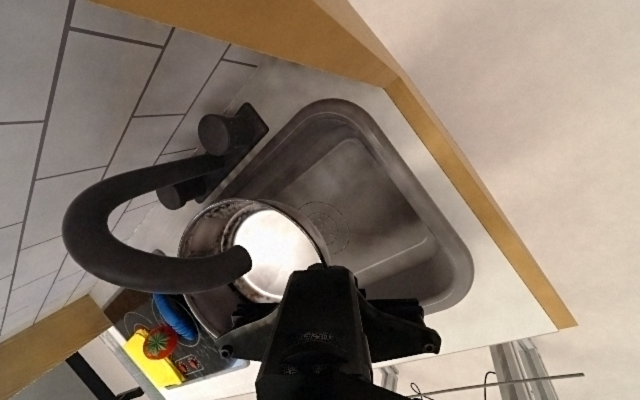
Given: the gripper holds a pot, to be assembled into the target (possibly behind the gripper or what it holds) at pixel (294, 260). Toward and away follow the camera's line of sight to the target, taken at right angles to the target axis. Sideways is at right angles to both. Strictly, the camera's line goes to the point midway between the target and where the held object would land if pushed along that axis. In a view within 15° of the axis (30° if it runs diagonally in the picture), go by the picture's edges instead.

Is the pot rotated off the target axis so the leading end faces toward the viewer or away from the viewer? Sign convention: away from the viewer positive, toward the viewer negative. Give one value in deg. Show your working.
If it were straight, the pot would be seen about 46° from end-on
It's seen about 34° from end-on
Its back end leans 46 - 34 = 12° toward the viewer, so its leading end points away from the viewer
=> 12
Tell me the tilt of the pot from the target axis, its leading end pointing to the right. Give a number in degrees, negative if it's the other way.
-1
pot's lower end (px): (276, 255)
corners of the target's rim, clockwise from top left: (183, 241), (332, 94), (476, 290), (273, 353)
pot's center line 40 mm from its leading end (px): (253, 278)
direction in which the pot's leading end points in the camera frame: [0.24, -0.21, 0.95]
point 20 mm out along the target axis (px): (283, 273)
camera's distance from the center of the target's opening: 22.9 cm
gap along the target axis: 10.6 mm
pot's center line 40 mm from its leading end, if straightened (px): (246, 284)
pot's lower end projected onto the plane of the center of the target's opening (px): (282, 248)
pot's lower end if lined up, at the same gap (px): (288, 266)
